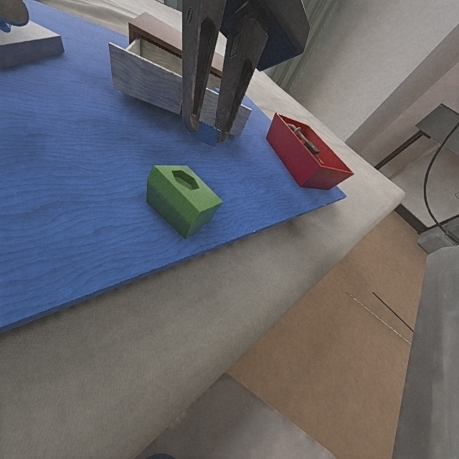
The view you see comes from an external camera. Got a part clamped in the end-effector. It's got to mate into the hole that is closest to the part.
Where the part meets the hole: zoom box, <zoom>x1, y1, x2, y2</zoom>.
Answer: <zoom>140, 110, 240, 210</zoom>
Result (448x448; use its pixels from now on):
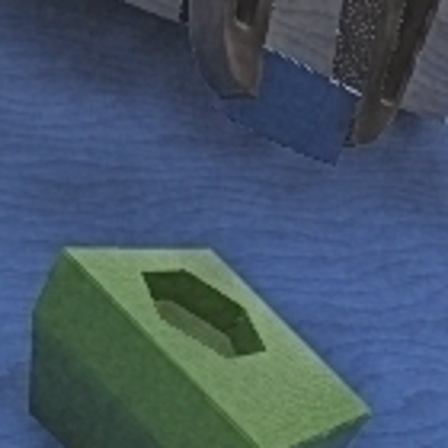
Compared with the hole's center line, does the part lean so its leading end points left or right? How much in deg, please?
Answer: right, 12 degrees
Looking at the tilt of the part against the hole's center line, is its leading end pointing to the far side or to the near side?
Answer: near side
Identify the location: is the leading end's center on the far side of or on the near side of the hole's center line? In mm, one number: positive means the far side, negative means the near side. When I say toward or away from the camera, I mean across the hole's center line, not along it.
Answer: 15.4
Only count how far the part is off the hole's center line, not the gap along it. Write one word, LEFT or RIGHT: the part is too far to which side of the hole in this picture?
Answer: LEFT
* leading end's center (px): (275, 136)
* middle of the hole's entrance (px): (205, 312)
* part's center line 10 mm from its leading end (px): (294, 75)
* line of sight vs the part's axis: 85 degrees
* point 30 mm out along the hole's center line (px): (292, 168)
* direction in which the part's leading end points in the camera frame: [-0.40, 0.80, 0.45]
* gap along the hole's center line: 28.5 mm
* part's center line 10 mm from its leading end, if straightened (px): (305, 83)
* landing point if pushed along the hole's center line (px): (200, 267)
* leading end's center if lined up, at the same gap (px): (287, 176)
